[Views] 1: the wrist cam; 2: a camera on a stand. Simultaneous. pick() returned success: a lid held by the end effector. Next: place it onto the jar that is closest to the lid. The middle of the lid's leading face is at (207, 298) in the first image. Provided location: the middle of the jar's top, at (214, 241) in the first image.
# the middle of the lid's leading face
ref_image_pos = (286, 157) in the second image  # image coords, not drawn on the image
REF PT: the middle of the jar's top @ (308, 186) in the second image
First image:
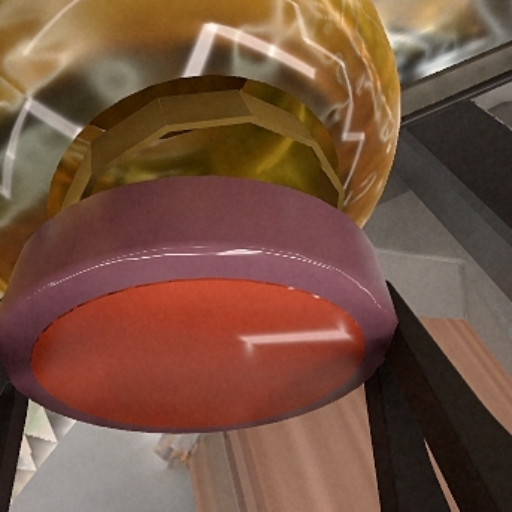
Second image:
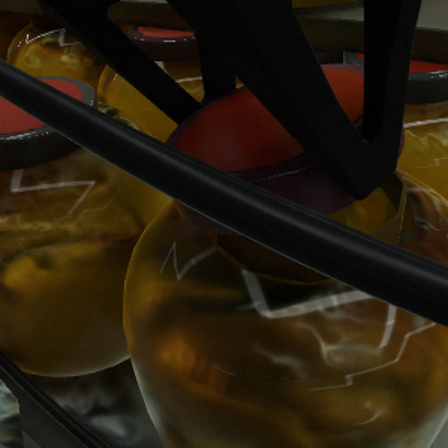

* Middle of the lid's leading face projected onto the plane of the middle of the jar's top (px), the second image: (287, 187)
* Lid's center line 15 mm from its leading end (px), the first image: (206, 369)
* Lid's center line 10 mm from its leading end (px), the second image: (276, 128)
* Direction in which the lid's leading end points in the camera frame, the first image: [-0.10, -0.70, 0.70]
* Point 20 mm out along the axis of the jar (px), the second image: (308, 129)

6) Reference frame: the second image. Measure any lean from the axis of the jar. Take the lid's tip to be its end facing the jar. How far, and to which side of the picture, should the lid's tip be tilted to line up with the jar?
16° to the left

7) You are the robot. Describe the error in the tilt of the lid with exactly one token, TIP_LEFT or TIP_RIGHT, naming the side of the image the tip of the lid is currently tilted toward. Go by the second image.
TIP_RIGHT

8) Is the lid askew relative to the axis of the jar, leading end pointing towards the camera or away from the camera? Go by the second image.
Towards

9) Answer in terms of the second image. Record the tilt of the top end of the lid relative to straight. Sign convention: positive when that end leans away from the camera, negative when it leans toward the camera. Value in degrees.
2°
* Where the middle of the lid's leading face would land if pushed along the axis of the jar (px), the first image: (197, 262)
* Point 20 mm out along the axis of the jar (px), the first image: (236, 310)
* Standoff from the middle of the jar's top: 11.0 mm
